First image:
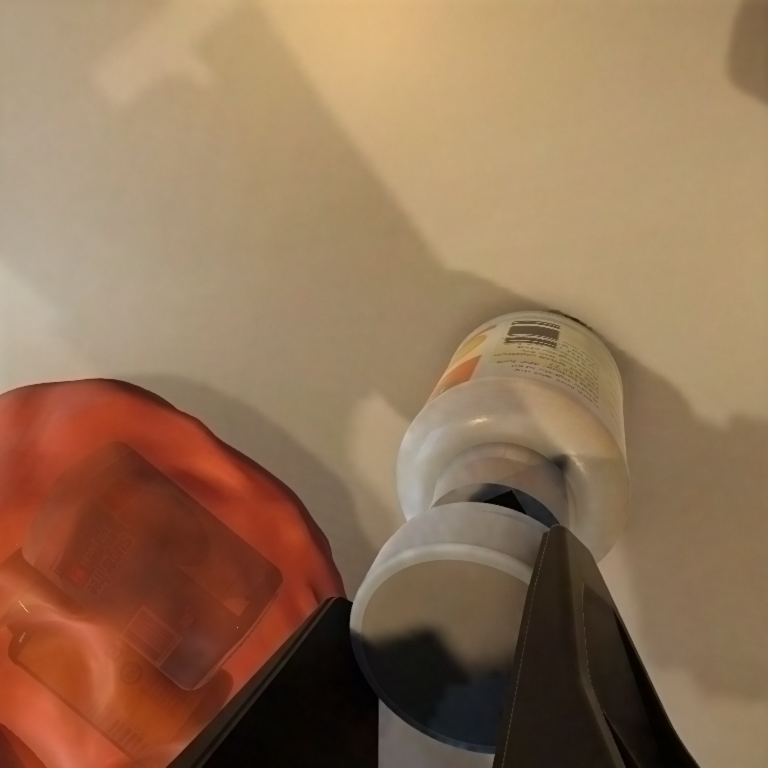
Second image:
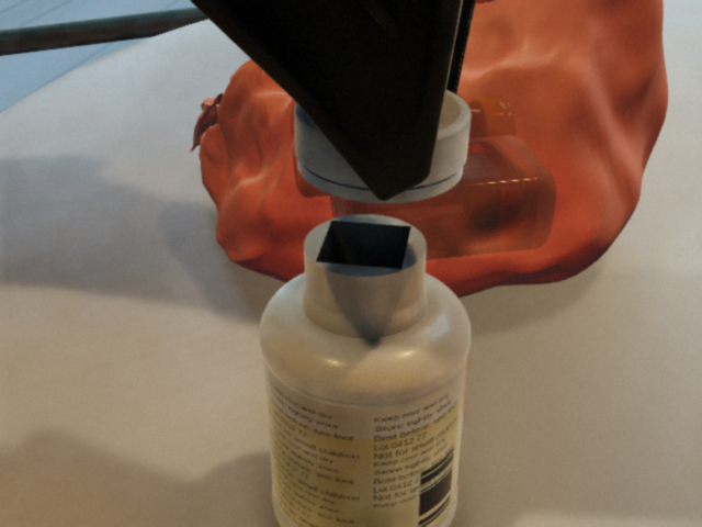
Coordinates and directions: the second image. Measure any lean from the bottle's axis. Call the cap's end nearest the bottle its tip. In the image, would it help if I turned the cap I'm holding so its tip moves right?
Yes
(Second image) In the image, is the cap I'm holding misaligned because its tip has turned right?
No
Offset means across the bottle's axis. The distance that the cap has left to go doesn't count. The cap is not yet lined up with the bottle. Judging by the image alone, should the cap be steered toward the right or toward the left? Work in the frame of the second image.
Toward the left
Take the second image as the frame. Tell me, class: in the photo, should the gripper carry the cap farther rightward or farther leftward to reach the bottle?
It should carry it farther leftward.
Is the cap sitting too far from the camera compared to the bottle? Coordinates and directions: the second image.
No
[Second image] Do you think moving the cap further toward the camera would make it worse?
Yes
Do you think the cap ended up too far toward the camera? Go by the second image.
Yes
